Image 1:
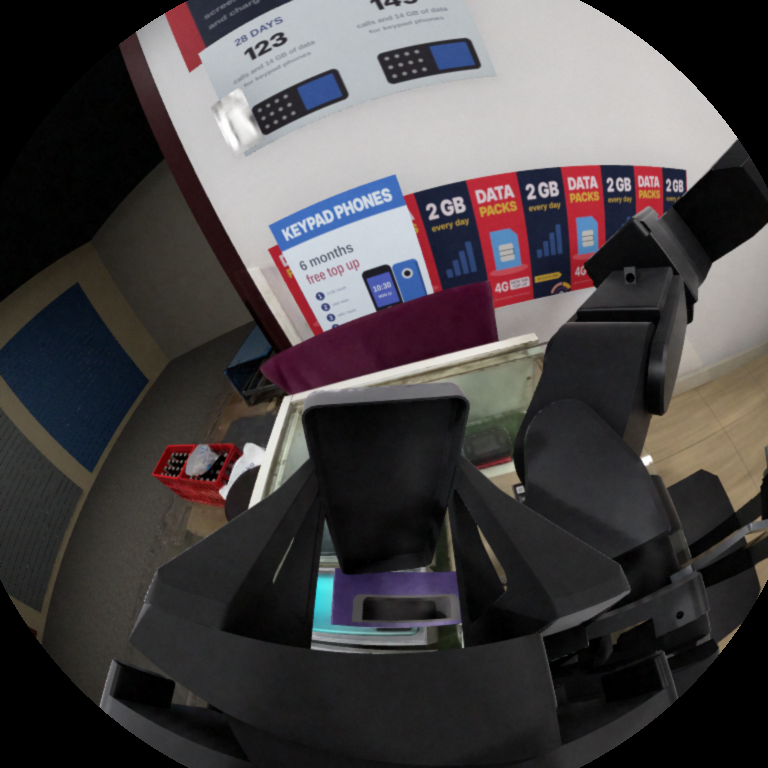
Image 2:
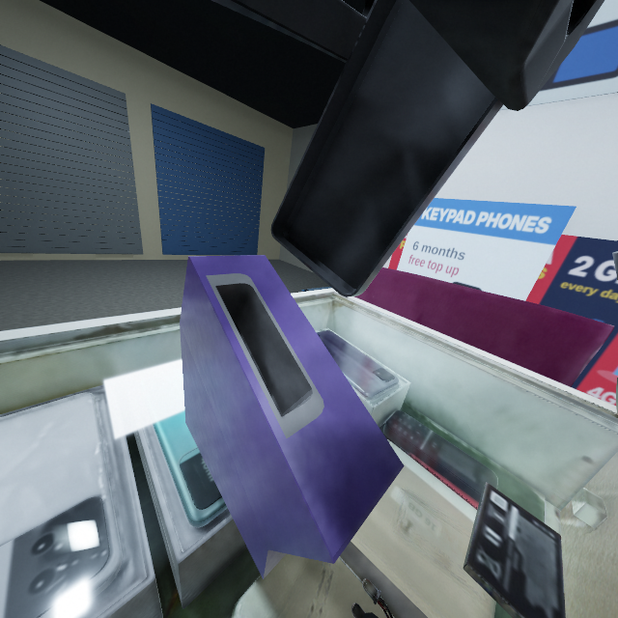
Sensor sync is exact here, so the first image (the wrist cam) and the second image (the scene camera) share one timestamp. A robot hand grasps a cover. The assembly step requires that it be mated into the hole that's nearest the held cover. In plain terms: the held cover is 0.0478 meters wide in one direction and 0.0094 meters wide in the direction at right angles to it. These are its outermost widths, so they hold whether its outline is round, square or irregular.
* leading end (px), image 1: (386, 564)
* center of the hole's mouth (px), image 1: (408, 609)
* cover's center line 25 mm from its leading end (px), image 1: (386, 544)
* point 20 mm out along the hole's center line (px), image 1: (417, 607)
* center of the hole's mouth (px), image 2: (262, 337)
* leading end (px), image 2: (310, 265)
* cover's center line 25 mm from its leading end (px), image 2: (345, 206)
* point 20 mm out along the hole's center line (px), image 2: (283, 302)
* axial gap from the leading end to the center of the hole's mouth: 17.9 mm
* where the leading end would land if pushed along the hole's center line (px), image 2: (293, 294)
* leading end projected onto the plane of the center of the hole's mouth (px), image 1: (380, 570)
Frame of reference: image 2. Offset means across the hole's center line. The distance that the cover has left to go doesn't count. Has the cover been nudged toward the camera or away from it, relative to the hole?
Away from it
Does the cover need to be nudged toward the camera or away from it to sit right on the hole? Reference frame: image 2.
Toward it
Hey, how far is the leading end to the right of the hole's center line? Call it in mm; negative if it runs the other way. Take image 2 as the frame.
1.6
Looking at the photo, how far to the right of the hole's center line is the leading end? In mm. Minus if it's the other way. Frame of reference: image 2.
1.6
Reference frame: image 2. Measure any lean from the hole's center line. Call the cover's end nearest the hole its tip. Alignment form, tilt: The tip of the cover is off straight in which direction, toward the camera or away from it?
The tip is off straight by 16° toward the camera.
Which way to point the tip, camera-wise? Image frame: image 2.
Away from the camera.
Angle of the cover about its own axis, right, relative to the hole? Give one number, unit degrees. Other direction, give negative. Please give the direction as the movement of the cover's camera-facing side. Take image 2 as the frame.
6
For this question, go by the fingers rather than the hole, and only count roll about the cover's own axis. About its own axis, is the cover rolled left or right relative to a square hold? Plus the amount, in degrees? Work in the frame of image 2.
6° right
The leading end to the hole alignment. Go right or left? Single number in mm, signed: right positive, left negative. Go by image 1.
16.2
